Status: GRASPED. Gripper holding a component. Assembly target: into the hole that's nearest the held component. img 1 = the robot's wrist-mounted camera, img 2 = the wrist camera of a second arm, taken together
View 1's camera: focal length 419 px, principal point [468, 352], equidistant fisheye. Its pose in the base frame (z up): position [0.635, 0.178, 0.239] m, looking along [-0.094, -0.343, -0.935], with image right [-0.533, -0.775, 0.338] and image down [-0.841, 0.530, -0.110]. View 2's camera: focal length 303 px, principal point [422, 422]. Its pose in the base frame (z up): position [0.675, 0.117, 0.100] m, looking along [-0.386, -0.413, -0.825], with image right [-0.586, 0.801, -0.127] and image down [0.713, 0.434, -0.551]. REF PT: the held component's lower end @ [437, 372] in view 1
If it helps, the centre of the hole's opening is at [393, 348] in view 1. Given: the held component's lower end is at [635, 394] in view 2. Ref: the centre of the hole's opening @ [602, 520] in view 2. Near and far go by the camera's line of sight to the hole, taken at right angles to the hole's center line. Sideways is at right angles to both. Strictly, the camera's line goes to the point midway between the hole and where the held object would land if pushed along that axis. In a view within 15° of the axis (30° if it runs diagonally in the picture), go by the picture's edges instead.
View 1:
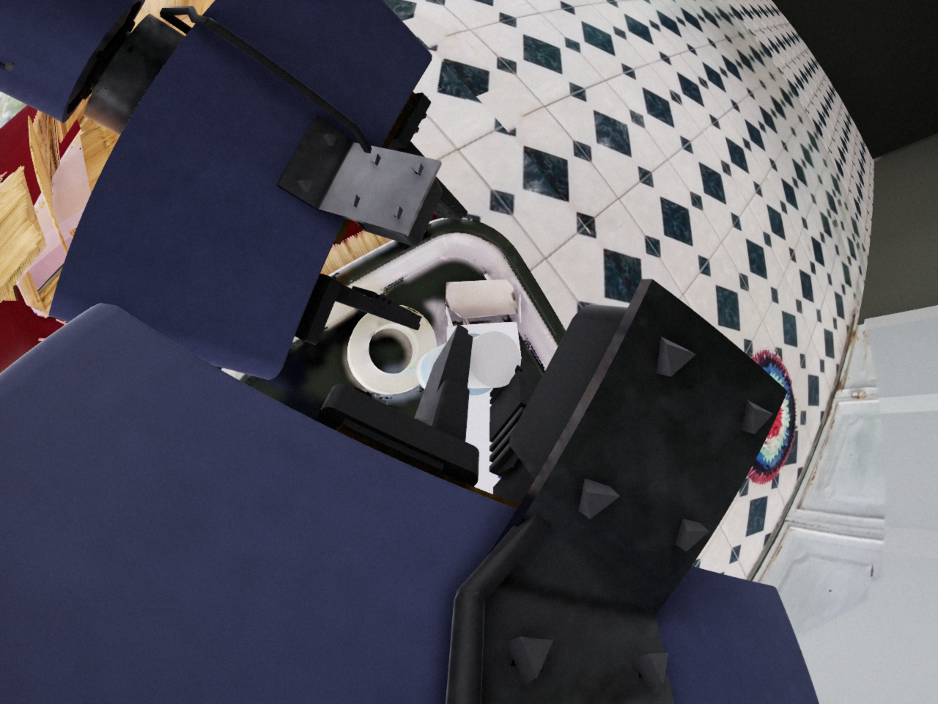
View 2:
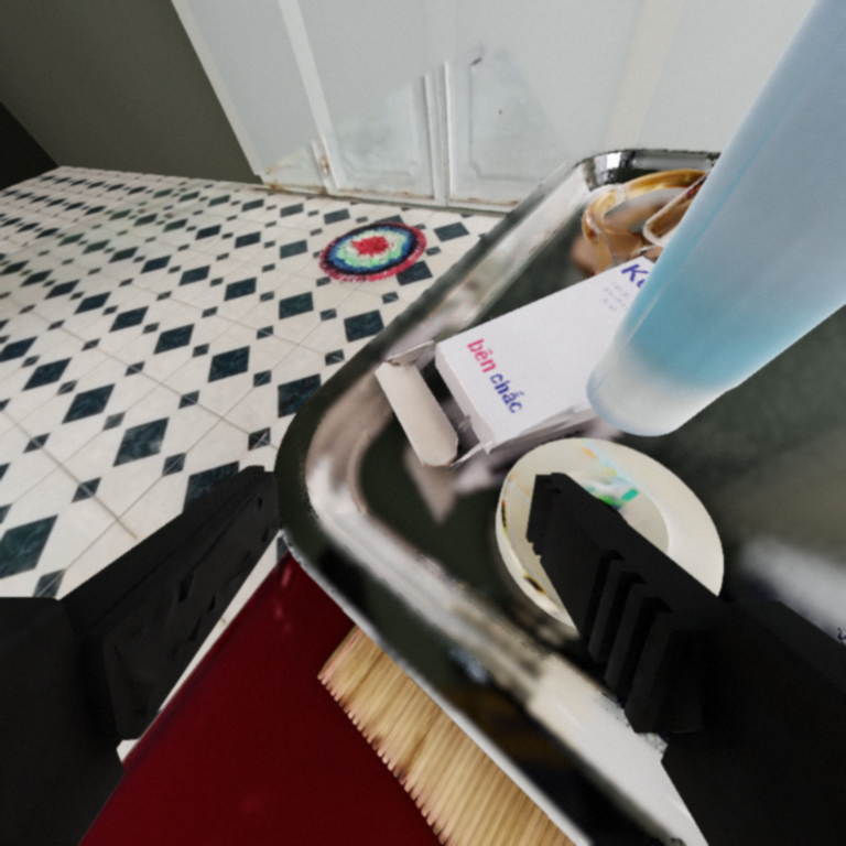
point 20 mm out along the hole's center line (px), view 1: [400, 343]
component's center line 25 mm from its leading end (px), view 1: [448, 369]
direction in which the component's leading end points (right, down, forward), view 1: [-0.27, 0.09, 0.96]
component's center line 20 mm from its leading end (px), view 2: [697, 325]
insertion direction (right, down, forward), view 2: [0.13, 0.55, 0.83]
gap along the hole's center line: 2.1 cm
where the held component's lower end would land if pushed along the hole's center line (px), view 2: [602, 441]
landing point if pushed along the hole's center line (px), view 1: [426, 374]
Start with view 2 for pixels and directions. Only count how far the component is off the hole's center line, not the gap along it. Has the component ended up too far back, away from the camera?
Yes
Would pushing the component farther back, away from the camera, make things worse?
Yes
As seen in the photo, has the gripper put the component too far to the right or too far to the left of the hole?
It has put it too far to the left.
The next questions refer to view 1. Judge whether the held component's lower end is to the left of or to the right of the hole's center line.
right
